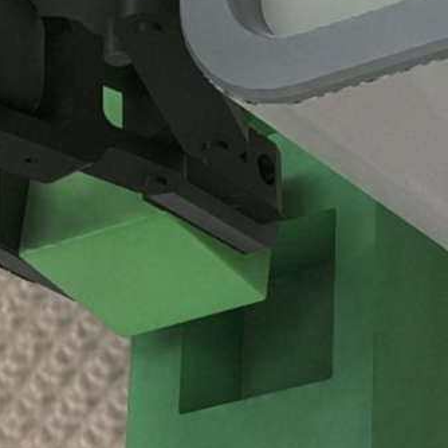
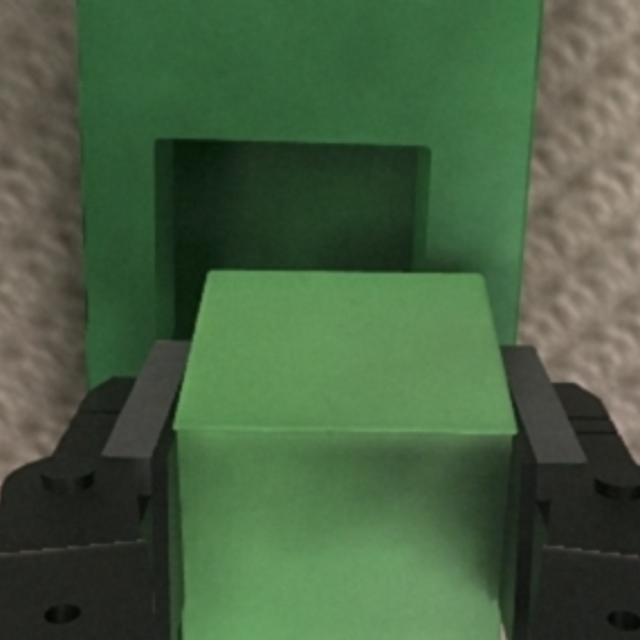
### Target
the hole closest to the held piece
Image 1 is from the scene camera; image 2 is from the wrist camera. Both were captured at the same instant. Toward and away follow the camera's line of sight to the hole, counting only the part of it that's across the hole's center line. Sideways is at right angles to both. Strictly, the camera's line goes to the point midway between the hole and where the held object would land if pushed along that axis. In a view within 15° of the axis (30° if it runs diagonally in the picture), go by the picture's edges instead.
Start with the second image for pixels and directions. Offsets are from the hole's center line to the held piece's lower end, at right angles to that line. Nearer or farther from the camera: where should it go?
nearer
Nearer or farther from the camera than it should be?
farther
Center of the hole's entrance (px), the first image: (256,311)
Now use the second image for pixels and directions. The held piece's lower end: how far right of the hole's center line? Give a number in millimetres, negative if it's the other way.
7.7
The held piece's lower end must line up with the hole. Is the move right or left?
Left
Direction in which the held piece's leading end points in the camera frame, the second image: [-0.01, -0.41, 0.91]
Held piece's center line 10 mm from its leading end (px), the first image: (174,221)
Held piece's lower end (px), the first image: (202,245)
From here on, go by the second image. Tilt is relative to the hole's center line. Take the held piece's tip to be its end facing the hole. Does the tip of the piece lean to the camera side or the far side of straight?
It leans to the camera side, by 7.5°.
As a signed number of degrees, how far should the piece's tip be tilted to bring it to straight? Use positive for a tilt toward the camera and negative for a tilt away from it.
-7.5°
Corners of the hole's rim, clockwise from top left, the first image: (185,248), (336,207), (332,378), (178,415)
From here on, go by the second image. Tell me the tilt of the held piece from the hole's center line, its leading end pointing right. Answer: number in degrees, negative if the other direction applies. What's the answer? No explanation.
0.8
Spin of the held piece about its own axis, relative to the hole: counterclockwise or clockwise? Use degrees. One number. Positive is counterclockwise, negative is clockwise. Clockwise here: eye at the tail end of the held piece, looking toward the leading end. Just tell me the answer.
1.1
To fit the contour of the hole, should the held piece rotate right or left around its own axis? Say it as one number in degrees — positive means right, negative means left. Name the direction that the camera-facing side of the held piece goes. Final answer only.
1.1
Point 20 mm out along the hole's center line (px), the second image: (286,327)
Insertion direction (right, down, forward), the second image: [-0.03, -0.28, 0.96]
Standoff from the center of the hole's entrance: 9.1 mm
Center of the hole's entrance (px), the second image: (290,272)
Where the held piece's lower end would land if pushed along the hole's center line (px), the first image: (227,262)
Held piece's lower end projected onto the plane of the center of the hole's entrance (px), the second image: (343,358)
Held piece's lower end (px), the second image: (344,386)
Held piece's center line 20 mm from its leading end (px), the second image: (343,477)
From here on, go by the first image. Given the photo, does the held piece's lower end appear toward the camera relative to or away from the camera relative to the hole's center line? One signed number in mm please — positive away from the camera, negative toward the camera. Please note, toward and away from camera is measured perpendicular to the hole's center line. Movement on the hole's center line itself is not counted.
14.2
